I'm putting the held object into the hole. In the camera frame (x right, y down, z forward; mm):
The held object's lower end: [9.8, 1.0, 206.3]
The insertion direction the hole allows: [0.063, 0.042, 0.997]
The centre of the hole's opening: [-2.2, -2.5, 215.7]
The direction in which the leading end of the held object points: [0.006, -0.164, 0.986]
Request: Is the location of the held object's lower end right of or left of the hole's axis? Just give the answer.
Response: Right

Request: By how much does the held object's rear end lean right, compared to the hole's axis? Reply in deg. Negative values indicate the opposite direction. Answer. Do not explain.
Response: 3

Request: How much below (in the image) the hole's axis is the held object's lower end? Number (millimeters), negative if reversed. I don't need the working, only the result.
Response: 3.9

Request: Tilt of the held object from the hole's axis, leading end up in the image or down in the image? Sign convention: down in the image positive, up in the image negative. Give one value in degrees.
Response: -12
